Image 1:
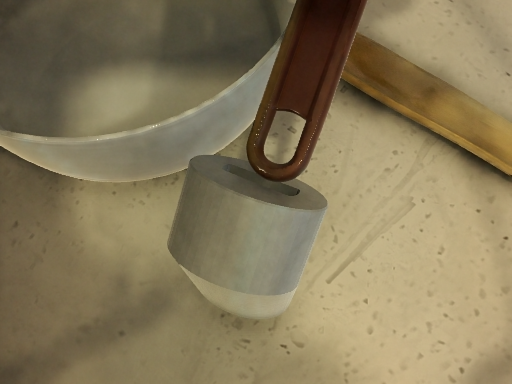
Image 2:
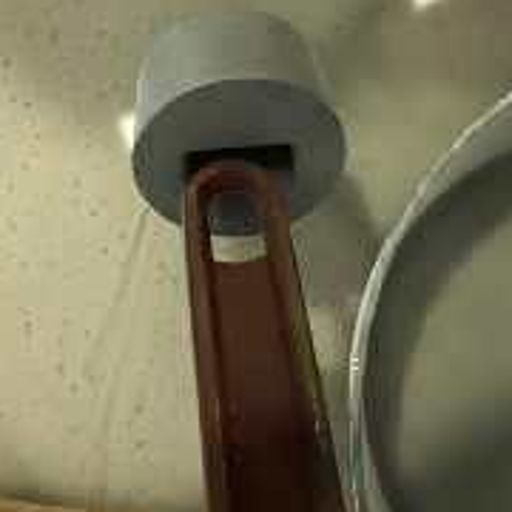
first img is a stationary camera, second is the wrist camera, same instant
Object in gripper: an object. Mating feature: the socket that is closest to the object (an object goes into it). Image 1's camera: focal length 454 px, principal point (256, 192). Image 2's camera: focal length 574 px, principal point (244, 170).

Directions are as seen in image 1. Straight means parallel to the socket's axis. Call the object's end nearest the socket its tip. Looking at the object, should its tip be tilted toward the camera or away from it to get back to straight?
away

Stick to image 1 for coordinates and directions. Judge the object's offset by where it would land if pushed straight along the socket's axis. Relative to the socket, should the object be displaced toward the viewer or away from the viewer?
Away from the viewer

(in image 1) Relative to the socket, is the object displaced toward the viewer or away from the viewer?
Toward the viewer

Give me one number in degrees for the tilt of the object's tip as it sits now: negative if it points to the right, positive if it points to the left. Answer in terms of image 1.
+1.8°

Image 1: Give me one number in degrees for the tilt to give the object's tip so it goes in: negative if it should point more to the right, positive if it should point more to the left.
-1.8°

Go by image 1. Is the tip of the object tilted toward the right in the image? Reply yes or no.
no

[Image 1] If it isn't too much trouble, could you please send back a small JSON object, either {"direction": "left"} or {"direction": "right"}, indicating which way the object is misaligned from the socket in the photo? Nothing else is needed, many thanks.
{"direction": "right"}

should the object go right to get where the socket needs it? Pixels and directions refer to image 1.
no

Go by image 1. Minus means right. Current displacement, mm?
-2 mm
